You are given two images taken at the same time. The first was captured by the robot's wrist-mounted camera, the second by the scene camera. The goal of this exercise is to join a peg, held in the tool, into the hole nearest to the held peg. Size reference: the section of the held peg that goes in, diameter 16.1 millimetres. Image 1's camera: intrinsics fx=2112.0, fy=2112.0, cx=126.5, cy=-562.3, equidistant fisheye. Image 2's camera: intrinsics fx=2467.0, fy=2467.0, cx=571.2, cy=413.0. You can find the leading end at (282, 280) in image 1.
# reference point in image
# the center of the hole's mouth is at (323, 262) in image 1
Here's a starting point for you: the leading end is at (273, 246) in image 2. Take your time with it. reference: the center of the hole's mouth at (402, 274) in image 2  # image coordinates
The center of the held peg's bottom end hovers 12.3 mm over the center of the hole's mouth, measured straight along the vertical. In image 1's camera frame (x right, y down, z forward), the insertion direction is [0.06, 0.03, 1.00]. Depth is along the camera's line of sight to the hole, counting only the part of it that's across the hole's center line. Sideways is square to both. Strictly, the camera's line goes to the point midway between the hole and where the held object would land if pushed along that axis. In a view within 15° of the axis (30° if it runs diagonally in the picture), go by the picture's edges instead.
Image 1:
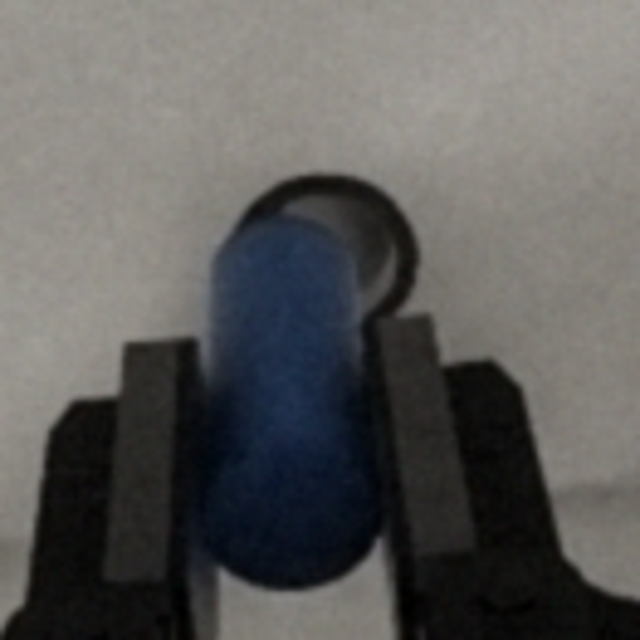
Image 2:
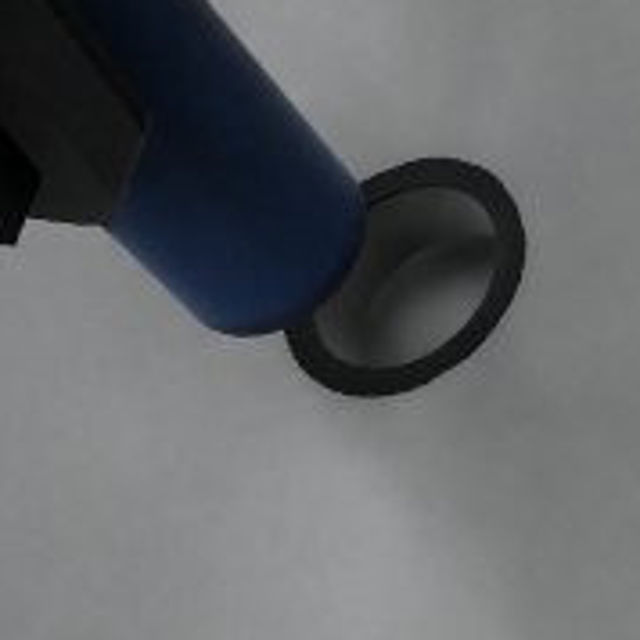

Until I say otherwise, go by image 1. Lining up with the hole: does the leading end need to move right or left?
Right
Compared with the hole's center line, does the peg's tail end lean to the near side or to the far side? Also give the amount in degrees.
Far side, 3.8 degrees
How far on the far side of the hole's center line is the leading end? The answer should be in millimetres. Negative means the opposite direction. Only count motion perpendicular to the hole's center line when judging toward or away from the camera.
-2.9
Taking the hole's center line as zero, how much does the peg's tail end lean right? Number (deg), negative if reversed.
0.6
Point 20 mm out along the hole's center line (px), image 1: (328, 328)
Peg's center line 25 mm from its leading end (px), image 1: (287, 386)
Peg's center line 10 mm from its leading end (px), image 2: (210, 177)
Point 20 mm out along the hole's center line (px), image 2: (273, 141)
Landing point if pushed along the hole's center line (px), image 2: (353, 323)
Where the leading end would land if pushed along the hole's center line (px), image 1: (281, 241)
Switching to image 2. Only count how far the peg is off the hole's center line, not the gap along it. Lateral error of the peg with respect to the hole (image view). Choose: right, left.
Left
